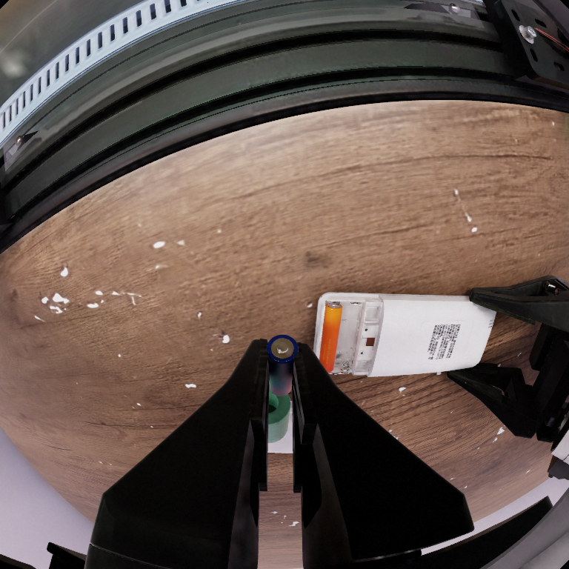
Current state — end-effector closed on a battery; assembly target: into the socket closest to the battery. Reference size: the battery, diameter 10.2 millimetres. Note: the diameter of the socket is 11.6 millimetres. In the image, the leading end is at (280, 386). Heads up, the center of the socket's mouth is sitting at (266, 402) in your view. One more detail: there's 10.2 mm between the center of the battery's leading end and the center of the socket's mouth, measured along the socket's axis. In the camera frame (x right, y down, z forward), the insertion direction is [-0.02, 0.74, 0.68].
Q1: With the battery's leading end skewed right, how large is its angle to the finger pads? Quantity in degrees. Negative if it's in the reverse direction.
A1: 0

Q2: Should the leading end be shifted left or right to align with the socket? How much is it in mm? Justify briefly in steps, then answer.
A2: Leading end at (280, 386), socket at (266, 402)
Gap along the axis ≈ 10.2 mm
Pushed straight in, it lands at (280, 395)
Its miss has a component of 14.2 px right
Scale that way ≈ 2.05 px/mm
Offset = 14.2 / 2.05 = 6.9 mm
Final answer: Left, 6.9 mm

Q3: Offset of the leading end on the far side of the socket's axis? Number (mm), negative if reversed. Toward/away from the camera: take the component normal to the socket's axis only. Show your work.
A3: Leading end at (280, 386), socket at (266, 402)
Gap along the axis ≈ 10.2 mm
Pushed straight in, it lands at (280, 395)
Its miss has a component of 7.0 px away from the camera
Scale that way ≈ 1.83 px/mm
Offset = 7.0 / 1.83 = 3.8 mm
Final answer: 3.8

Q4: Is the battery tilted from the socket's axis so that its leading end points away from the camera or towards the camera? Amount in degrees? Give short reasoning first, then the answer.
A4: Leading end at (280, 386)
30 mm back along its center line: (281, 363)
If it were straight, that would be at (281, 350)
The difference has a component of 11.7 px towards the camera
At about 2.28 px/mm, that's 11.7 / 2.28 = 5.1 mm
Its tail end leans asin(5.1 / 30) = 10° that way, so its leading end points away from the camera
Final answer: Away, 10°
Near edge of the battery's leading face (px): (281, 396)
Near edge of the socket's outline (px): (266, 413)
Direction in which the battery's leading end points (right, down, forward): [-0.03, 0.61, 0.79]
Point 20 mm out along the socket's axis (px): (264, 384)
